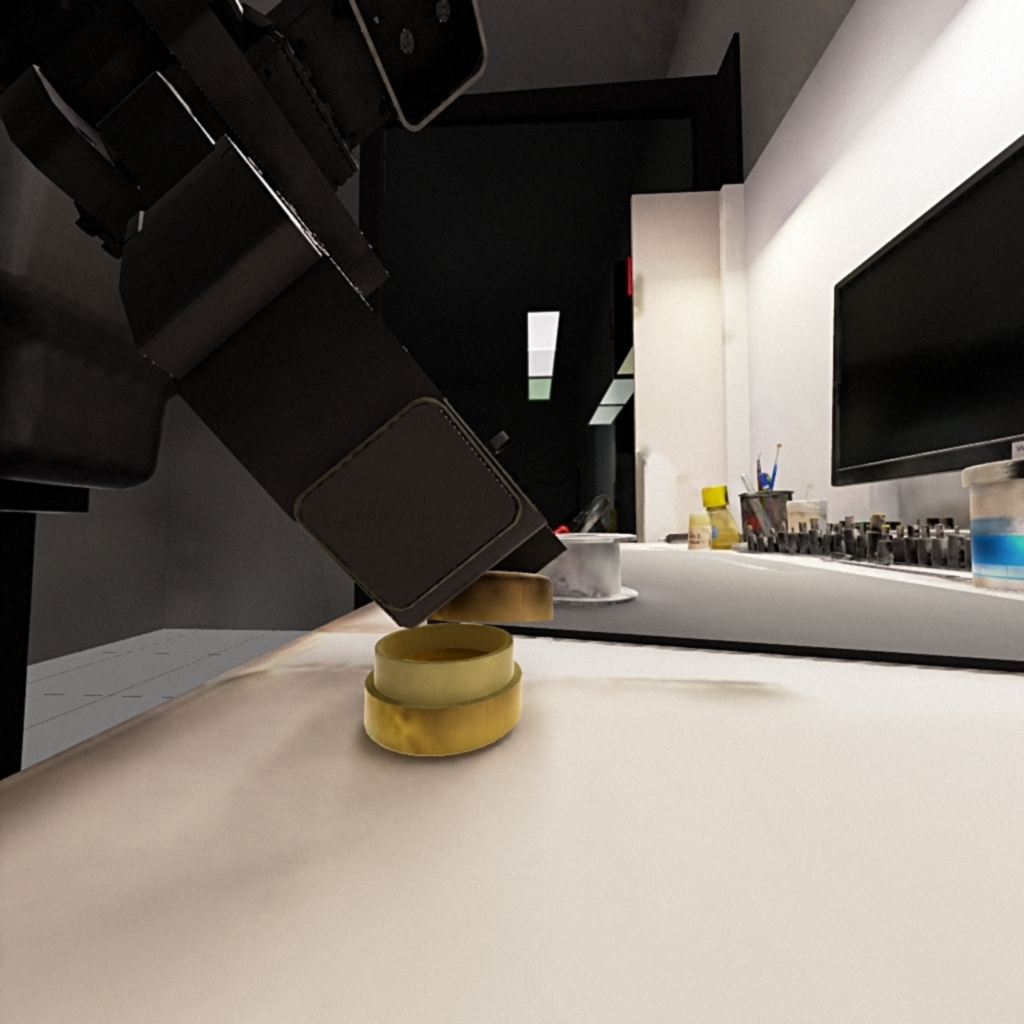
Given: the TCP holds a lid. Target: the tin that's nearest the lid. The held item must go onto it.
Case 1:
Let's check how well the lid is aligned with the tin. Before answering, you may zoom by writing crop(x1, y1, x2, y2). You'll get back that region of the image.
crop(260, 450, 610, 800)
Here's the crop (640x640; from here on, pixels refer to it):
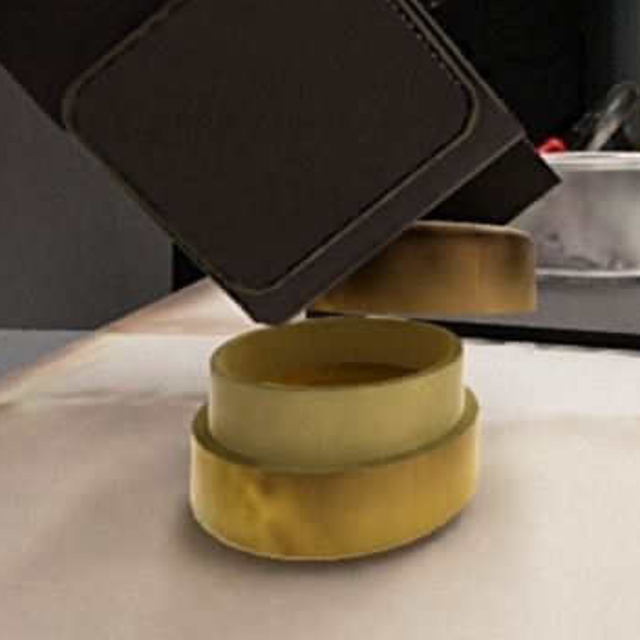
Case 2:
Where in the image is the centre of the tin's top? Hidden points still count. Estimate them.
[340, 346]
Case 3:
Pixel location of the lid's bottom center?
[395, 305]
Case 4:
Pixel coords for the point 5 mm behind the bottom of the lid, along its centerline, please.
[397, 257]
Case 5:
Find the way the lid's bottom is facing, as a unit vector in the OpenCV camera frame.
[-0.02, 0.97, -0.23]
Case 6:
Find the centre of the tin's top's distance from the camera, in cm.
7.9 cm
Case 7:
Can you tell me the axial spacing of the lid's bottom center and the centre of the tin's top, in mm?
5 mm
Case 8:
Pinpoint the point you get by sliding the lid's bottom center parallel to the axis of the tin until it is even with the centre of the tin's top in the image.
[395, 350]
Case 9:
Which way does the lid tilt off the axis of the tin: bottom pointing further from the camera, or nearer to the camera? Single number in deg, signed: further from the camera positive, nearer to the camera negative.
-11
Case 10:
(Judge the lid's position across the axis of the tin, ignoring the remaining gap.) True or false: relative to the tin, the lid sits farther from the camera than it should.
False
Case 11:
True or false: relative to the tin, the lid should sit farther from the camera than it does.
True
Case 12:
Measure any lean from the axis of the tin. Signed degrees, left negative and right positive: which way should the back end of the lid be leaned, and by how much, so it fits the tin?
-3°
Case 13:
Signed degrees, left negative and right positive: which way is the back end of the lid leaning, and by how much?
+3°
